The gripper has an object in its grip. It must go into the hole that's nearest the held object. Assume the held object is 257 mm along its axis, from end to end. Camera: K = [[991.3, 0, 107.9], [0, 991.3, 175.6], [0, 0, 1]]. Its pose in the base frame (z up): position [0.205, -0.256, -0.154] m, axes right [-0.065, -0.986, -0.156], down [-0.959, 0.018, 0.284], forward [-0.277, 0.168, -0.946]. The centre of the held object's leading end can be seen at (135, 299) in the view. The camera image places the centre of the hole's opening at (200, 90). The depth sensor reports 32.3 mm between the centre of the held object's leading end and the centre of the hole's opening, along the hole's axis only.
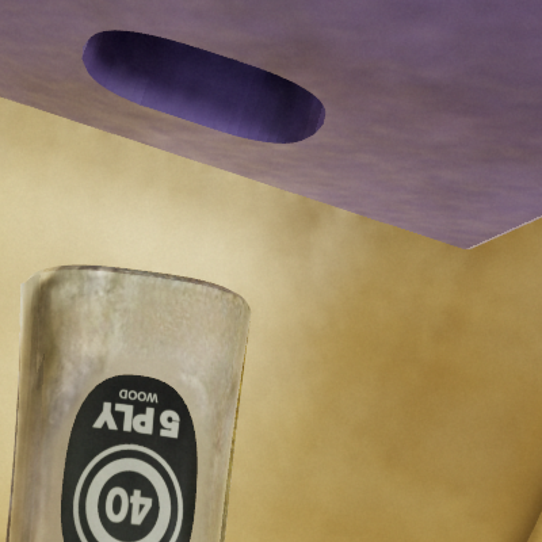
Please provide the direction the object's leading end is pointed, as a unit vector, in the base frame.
[0.67, -0.05, -0.74]
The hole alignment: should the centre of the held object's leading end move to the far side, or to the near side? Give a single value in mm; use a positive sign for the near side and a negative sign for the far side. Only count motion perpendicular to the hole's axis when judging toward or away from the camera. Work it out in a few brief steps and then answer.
Leading end at (135, 299), hole at (200, 90)
Gap along the axis ≈ 32.3 mm
Pushed straight in, it lands at (197, 101)
Its miss has a component of 11.6 px to the far side
Scale that way ≈ 2.4 px/mm
Offset = 11.6 / 2.4 = 4.8 mm
=> 4.8
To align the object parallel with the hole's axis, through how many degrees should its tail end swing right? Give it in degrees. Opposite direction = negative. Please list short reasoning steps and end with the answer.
Leading end at (135, 299)
30 mm back along its center line: (110, 509)
If it were straight, that would be at (70, 505)
The difference has a component of 38.3 px right
At about 7.46 px/mm, that's 38.3 / 7.46 = 5.1 mm
Its tail end leans asin(5.1 / 30) = 10° that way, so its leading end points left
=> -10
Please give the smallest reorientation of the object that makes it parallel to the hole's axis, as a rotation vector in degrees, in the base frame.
[-10, -12, -8]
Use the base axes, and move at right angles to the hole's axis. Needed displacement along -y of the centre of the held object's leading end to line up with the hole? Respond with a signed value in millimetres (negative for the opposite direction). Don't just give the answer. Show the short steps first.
Move right ≈ 0.0 mm, along [-0.33, -0.94, 0.00]
Move to the far side ≈ -4.8 mm, along [-0.53, 0.19, -0.83]
y: 0.0 × -0.94 + -4.8 × 0.19 = -0.9 mm
=> 0.9
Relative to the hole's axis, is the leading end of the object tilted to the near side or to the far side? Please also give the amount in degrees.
15 deg to the far side
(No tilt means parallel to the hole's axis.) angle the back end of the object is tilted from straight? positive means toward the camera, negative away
+15°
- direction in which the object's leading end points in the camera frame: [0.12, -0.85, 0.50]
